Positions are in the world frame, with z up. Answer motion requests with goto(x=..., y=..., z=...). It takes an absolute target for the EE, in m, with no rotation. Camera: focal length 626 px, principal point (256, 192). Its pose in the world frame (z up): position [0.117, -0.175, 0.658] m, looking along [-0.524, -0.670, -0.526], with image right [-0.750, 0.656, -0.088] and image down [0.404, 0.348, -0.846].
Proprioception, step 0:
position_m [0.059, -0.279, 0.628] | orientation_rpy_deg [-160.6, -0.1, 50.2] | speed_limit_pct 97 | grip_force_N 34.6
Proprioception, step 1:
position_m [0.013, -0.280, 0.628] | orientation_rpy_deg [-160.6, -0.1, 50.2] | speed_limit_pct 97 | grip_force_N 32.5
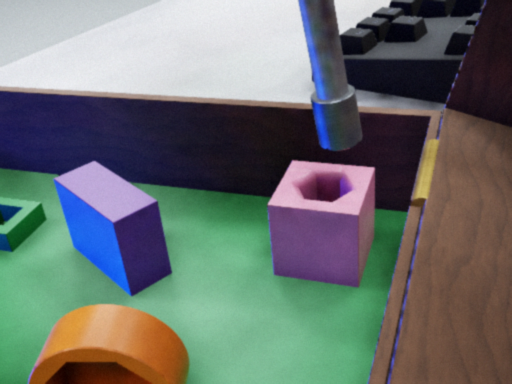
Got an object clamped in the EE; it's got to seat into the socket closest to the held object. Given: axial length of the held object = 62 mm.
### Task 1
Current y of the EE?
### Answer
-0.280
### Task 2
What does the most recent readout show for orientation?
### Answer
[-160.6, -0.1, 50.2]
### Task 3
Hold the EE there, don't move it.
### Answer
goto(x=0.013, y=-0.280, z=0.628)
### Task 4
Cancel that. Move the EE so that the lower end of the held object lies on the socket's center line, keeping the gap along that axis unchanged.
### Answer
goto(x=0.011, y=-0.289, z=0.628)
